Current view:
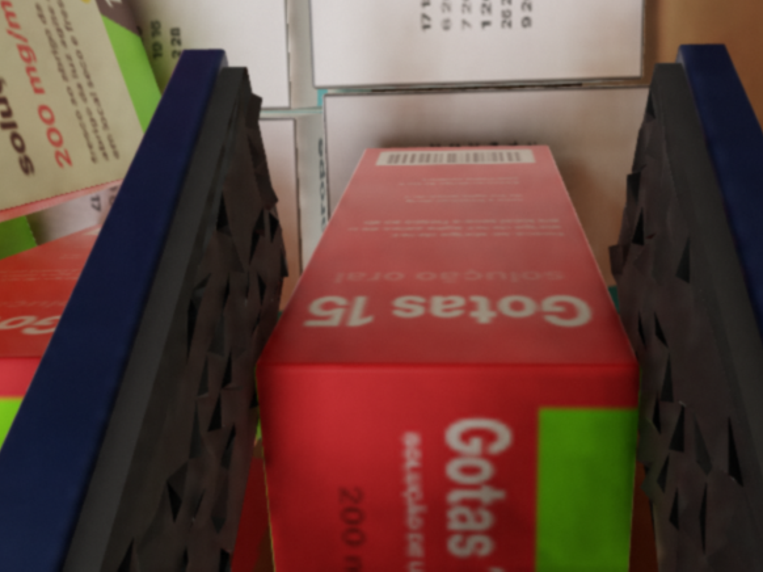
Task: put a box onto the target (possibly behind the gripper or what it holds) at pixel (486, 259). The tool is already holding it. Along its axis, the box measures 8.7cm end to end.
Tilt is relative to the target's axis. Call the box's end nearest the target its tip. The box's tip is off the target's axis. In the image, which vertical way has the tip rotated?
Up

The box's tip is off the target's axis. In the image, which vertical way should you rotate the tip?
Down

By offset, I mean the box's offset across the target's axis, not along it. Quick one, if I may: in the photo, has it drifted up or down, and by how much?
Up, 2.7 mm

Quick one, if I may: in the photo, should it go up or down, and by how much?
Down, 2.7 mm

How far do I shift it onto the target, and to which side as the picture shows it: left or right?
5.5 mm to the right
